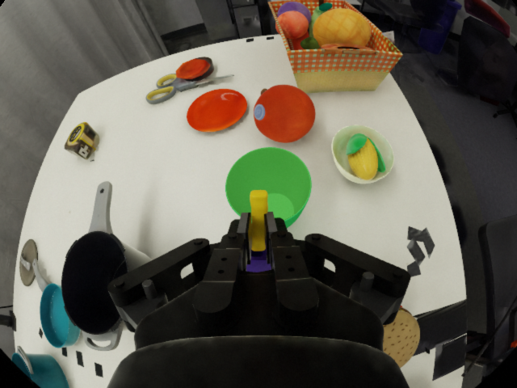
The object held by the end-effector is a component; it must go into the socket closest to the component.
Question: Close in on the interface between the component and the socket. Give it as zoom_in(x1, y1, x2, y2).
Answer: zoom_in(200, 190, 300, 290)
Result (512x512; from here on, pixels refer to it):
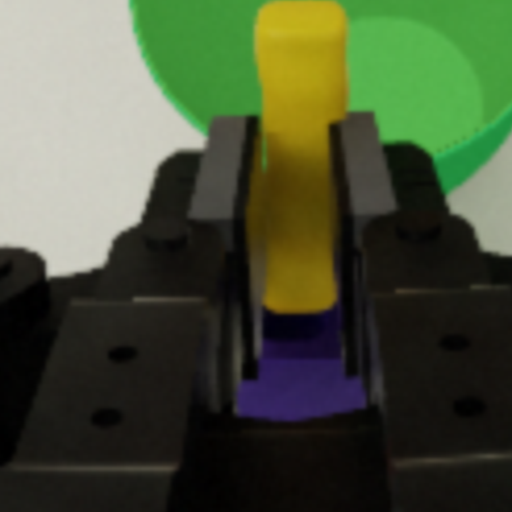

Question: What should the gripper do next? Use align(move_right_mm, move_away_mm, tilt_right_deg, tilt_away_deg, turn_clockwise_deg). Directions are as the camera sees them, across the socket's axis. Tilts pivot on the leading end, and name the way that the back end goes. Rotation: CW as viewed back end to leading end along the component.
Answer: align(-2.4, -1.6, 0, -4, 0)
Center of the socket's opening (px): (284, 315)
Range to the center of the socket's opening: 18.1 cm
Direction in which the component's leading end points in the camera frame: [0.00, 0.87, 0.50]
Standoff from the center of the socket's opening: 3 mm
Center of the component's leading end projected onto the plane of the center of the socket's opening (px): (299, 307)
